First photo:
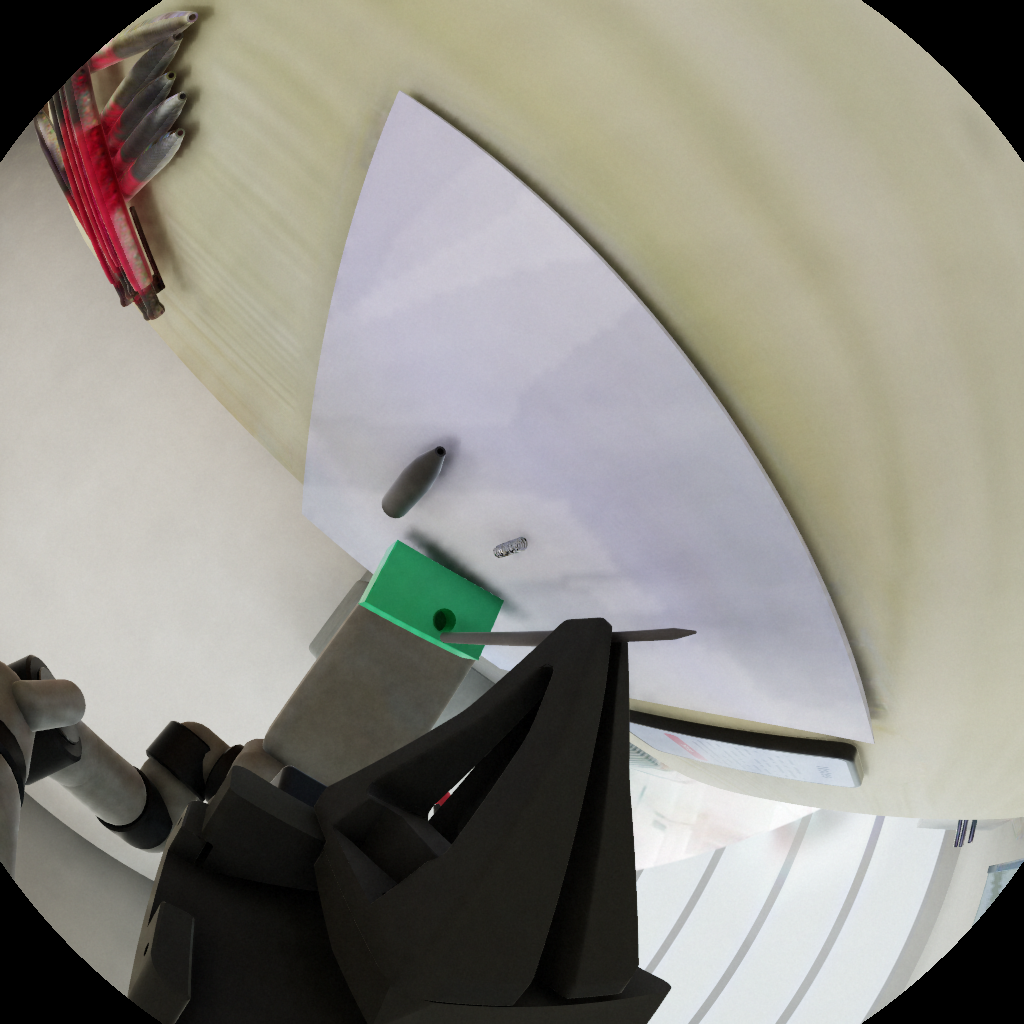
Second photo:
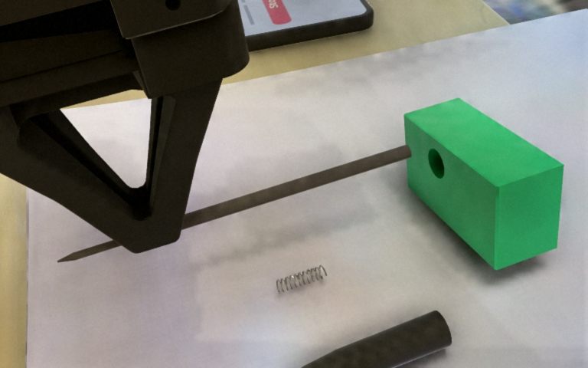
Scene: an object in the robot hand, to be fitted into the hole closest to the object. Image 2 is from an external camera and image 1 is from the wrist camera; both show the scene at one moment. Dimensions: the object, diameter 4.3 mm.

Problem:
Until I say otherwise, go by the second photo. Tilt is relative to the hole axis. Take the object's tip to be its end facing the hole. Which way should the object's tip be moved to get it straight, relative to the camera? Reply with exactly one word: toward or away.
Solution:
away

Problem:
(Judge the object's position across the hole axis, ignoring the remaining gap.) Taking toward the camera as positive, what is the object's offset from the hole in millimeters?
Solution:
3.8 mm

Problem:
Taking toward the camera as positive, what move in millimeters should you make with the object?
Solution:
-3.8 mm

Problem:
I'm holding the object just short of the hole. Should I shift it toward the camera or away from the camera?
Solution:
I should shift it away from the camera.

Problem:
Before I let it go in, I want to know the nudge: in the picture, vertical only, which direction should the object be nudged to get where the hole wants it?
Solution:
Down

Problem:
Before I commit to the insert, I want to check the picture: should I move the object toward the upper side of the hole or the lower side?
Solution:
Move it toward the lower side in the picture.

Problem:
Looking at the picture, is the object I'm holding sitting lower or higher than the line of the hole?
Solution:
higher
